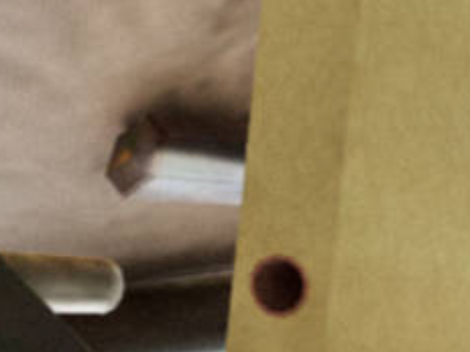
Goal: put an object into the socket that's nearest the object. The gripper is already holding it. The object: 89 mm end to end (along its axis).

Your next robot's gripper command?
Shift the object 2 mm away from the camera. Then guide it straight in.
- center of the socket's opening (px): (278, 285)
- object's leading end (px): (101, 285)
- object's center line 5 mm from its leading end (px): (65, 283)
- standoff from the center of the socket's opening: 33 mm
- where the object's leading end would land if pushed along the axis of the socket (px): (292, 286)
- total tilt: 1.8°
